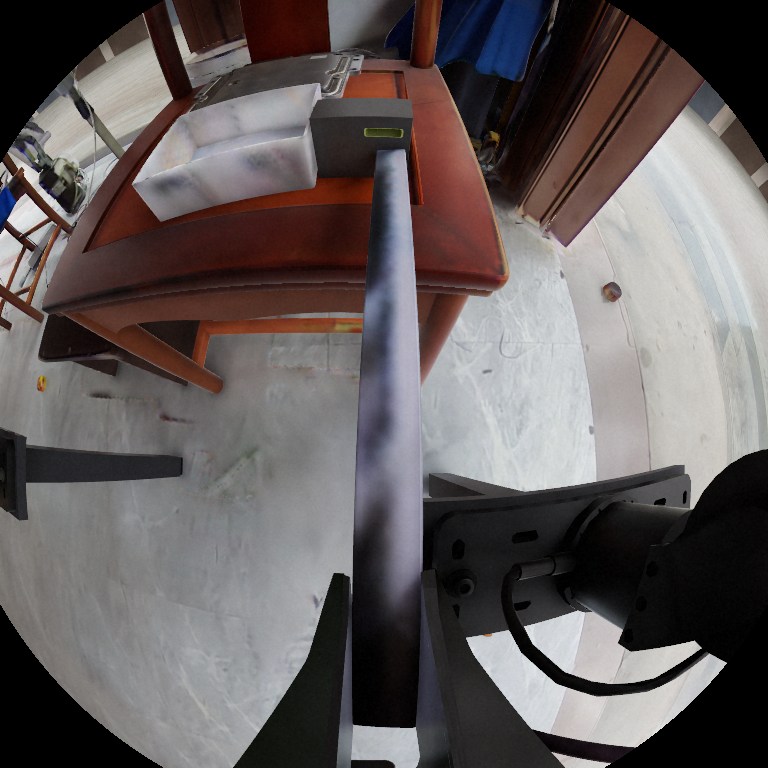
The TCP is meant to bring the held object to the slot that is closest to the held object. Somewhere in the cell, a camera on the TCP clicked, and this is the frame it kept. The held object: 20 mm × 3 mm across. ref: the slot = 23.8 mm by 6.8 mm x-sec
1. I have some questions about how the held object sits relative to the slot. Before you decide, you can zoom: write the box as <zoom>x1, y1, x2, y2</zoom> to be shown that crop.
<zoom>340, 100, 450, 210</zoom>
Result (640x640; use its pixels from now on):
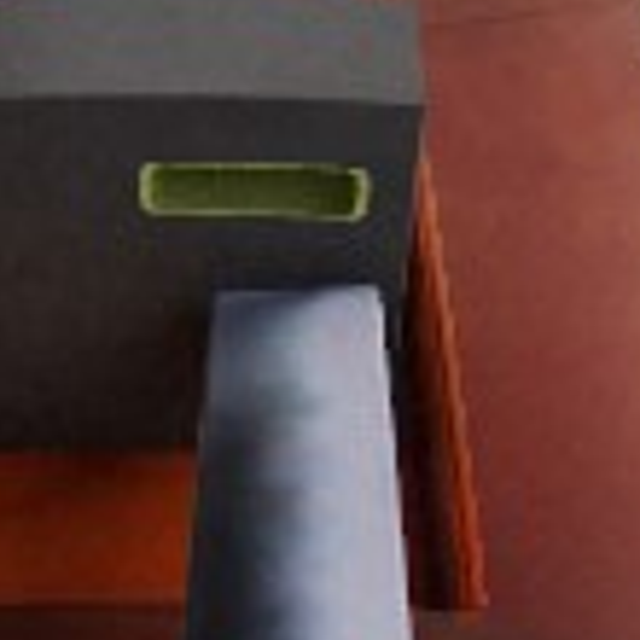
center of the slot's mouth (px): (254, 189)
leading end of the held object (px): (296, 299)
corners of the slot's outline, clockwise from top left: (149, 164), (360, 171), (356, 217), (150, 210)
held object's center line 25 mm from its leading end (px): (296, 381)
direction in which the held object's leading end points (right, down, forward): [0.02, -0.92, 0.40]
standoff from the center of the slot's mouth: 1.3 mm
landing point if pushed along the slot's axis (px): (296, 294)
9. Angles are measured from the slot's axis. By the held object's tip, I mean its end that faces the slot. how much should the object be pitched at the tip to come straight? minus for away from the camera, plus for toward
+11.2°
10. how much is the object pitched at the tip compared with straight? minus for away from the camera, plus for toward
-11.2°
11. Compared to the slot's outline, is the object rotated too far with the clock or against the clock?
against
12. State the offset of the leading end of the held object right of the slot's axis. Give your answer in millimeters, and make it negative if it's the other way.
5.3
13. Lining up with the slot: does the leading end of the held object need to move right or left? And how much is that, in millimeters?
5.3 mm left
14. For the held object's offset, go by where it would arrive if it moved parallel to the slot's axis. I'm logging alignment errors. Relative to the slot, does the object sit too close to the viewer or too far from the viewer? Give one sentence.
It sits too far from the viewer.
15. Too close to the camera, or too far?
Too far.
